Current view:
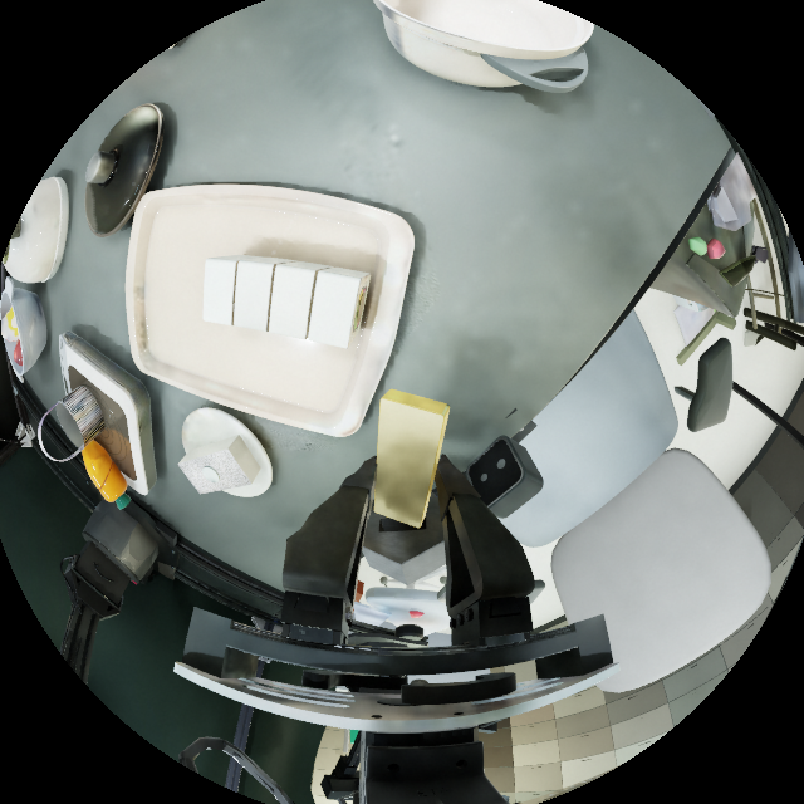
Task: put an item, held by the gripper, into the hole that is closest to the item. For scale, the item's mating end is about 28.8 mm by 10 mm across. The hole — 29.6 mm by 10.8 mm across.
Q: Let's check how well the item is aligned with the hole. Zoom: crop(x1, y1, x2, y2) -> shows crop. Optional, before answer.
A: crop(270, 390, 500, 620)
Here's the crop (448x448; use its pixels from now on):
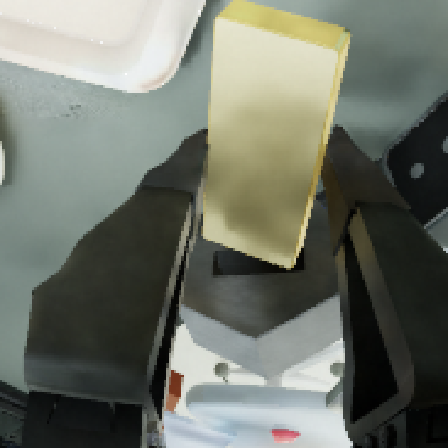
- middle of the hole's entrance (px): (258, 261)
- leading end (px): (252, 242)
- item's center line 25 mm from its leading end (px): (260, 187)
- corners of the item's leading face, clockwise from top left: (215, 215), (302, 246), (291, 270), (201, 237)
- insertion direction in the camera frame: [0.16, 0.87, 0.47]
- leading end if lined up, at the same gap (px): (251, 236)
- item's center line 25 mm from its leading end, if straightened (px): (237, 185)
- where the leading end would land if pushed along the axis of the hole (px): (258, 267)
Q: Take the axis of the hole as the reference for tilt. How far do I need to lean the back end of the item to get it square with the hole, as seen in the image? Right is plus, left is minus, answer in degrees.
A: -14°
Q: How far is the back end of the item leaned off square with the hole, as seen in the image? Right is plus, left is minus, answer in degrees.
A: 14°
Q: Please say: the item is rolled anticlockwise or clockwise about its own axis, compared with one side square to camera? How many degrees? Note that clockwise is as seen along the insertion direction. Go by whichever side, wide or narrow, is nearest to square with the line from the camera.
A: 15° clockwise
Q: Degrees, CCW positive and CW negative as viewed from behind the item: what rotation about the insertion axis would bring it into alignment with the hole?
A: 19°
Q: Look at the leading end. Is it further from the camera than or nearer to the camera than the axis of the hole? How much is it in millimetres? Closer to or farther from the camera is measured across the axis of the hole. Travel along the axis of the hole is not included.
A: 3 mm nearer
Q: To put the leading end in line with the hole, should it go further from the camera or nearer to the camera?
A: further
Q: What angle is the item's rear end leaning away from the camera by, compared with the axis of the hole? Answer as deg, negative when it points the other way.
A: -5
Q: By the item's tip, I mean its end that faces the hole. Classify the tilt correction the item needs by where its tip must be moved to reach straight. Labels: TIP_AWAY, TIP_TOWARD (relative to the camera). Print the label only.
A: TIP_TOWARD
